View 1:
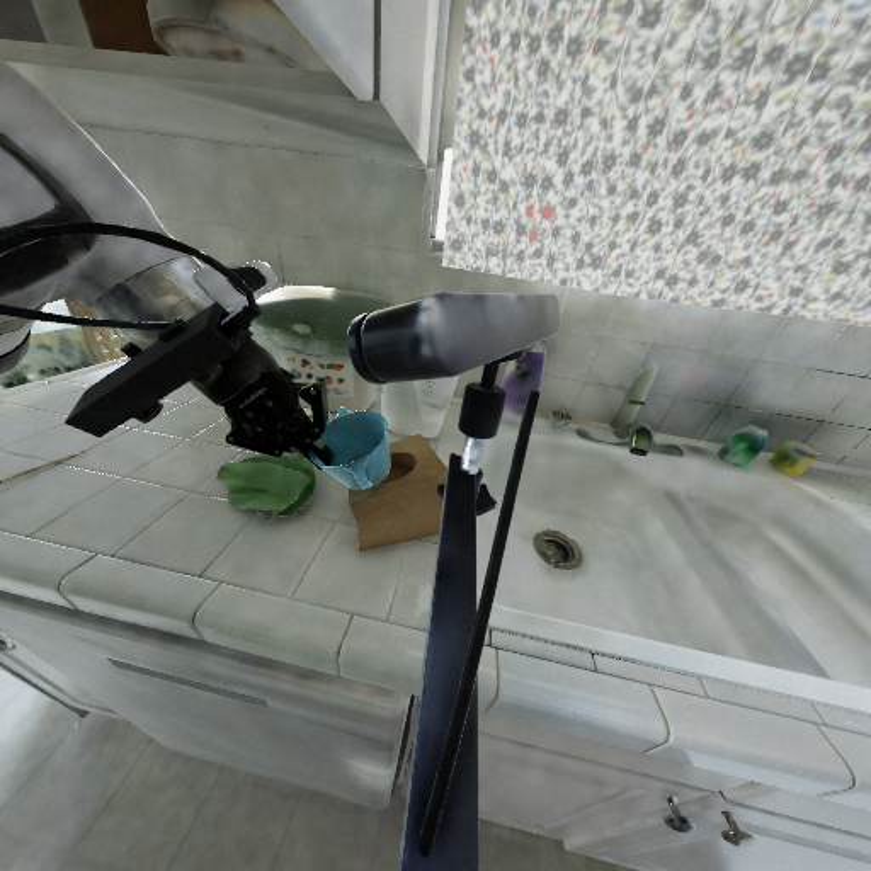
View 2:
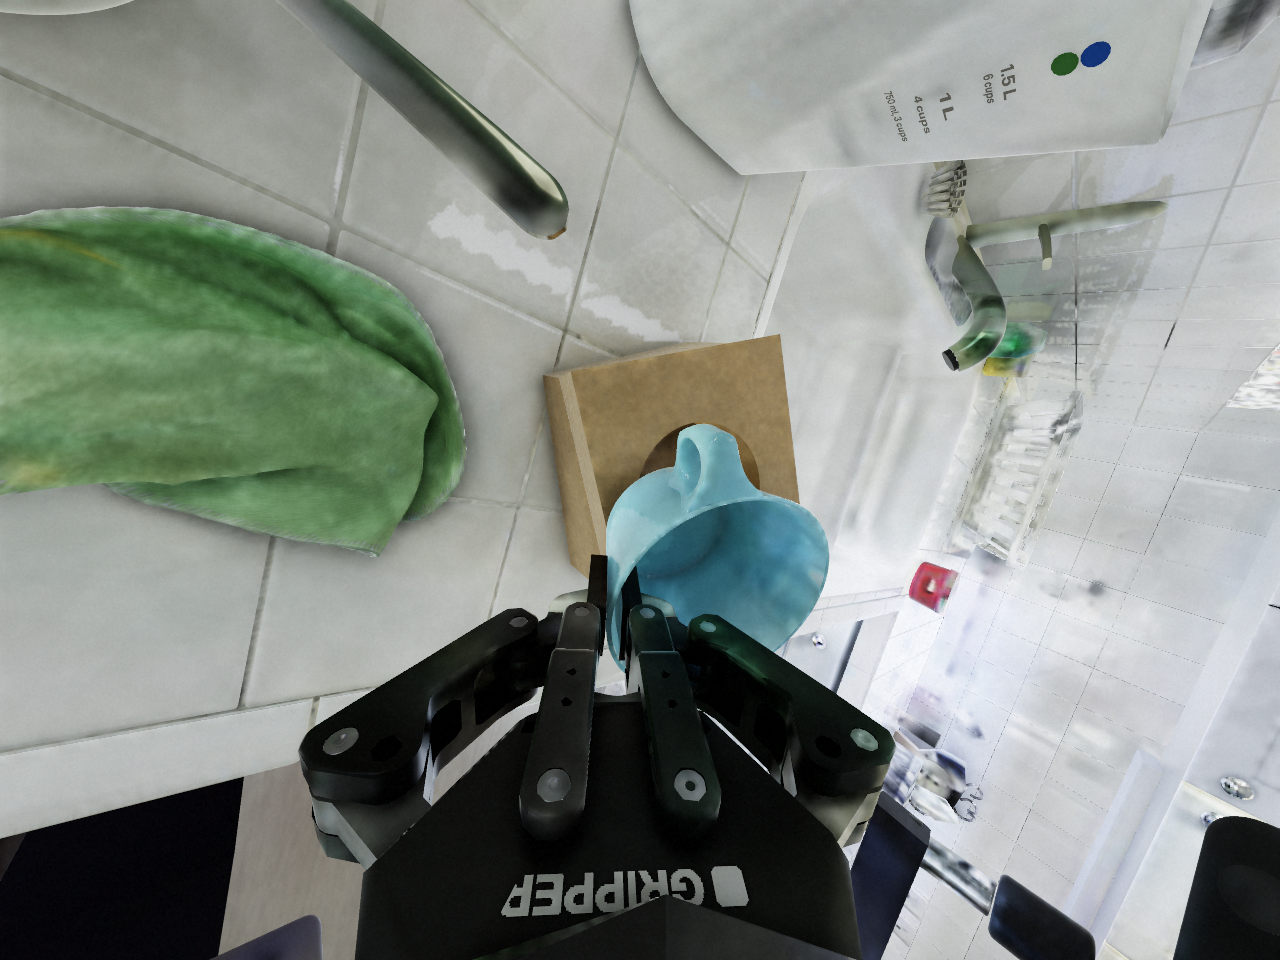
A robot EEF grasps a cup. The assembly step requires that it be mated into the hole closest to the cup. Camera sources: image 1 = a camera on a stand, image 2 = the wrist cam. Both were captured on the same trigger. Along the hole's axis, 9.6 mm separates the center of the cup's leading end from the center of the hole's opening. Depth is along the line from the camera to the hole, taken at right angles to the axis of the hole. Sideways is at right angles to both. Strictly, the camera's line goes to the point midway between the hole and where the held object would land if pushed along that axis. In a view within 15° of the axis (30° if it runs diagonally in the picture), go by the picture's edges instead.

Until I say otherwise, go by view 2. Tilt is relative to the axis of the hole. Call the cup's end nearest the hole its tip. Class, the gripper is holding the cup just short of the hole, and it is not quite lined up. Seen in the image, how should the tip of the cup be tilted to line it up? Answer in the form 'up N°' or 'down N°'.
down 17°
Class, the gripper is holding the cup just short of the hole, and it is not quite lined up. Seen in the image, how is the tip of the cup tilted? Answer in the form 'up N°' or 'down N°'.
up 17°
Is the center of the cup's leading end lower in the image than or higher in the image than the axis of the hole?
lower
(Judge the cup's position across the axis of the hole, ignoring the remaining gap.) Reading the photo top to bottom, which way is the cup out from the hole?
Toward the bottom
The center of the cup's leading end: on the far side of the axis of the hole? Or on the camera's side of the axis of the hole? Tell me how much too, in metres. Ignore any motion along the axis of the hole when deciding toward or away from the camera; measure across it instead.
camera's side, 0.0191 m
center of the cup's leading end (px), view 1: (367, 470)
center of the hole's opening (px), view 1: (389, 466)
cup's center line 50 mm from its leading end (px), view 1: (352, 444)
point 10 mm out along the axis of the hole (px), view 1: (387, 460)
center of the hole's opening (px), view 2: (702, 493)
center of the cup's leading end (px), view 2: (666, 522)
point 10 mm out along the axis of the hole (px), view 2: (711, 495)
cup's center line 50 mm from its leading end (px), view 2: (709, 583)
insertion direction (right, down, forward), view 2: [-0.36, -0.14, 0.92]
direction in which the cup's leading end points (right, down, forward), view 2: [-0.31, -0.44, 0.84]
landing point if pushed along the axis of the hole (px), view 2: (659, 518)
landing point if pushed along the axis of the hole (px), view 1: (369, 476)
